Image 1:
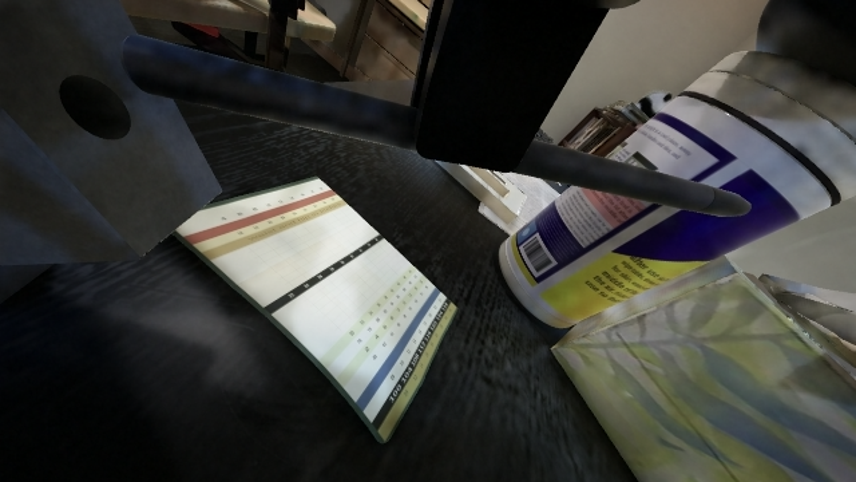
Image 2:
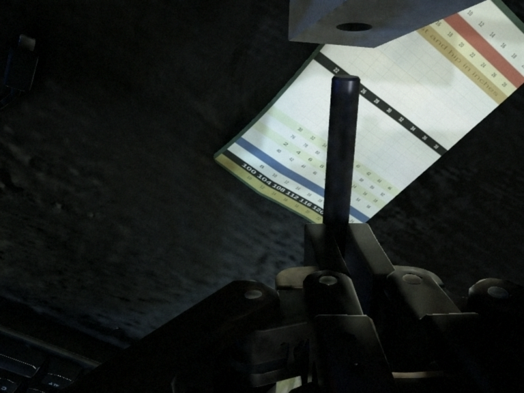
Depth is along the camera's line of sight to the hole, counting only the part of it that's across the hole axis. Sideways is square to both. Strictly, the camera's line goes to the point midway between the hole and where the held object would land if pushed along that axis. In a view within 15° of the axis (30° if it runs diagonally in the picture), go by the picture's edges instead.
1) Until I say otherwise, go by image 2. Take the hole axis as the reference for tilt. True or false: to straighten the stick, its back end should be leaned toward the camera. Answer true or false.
true

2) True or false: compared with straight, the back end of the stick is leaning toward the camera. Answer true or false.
false

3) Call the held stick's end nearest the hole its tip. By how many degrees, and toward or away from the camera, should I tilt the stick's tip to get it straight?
15 degrees, away from the camera.

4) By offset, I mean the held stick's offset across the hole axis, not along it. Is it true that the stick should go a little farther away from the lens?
Yes

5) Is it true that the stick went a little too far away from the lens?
No

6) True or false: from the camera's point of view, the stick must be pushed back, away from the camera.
True

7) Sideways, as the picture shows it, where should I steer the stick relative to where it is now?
Further right

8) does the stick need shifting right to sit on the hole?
yes

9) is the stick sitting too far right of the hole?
no
